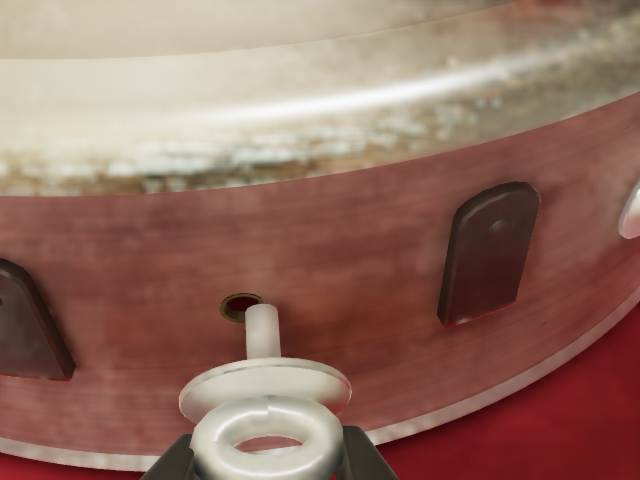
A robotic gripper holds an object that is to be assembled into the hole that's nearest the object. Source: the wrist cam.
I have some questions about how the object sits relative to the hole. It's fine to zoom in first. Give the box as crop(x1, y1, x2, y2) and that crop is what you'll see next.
crop(120, 210, 380, 470)
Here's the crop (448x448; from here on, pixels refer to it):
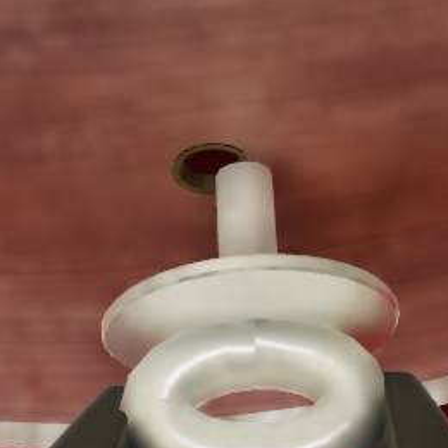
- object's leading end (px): [243, 175]
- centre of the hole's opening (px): [211, 170]
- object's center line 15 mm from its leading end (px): [251, 316]
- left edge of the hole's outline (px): [180, 173]
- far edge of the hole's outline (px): [213, 190]
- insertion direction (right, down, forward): [-0.12, -0.72, 0.68]
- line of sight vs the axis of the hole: 52°
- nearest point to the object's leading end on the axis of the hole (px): [212, 175]
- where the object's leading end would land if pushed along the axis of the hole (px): [243, 170]
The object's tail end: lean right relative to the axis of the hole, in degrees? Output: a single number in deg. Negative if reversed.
-1
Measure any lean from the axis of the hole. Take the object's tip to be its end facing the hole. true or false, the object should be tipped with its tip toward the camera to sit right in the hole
false
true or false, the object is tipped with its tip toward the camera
true
